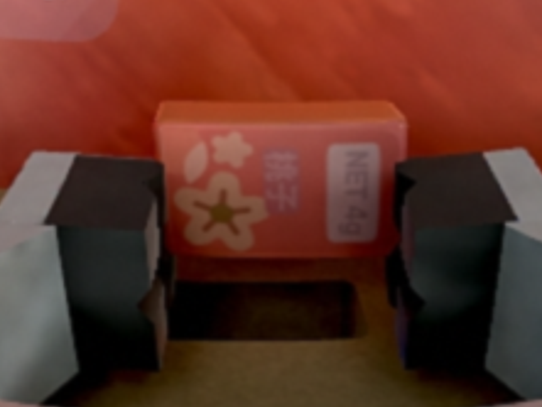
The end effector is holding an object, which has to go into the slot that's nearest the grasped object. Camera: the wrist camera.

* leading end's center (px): (280, 253)
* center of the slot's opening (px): (233, 310)
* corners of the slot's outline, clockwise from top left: (111, 277), (360, 278), (370, 338), (94, 335)
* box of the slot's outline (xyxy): [94, 277, 370, 338]
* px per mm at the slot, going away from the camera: 5.1
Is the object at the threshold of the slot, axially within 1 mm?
no
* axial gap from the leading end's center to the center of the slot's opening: 9.5 mm
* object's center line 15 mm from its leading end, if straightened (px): (278, 138)
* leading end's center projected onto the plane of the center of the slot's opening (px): (281, 315)
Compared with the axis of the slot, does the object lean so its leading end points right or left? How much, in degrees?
0 degrees
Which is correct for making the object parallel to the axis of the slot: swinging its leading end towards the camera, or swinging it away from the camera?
away
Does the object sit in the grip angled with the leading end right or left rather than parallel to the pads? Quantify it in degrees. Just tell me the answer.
0 degrees
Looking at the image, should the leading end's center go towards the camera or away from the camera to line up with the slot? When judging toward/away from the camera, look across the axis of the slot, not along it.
away
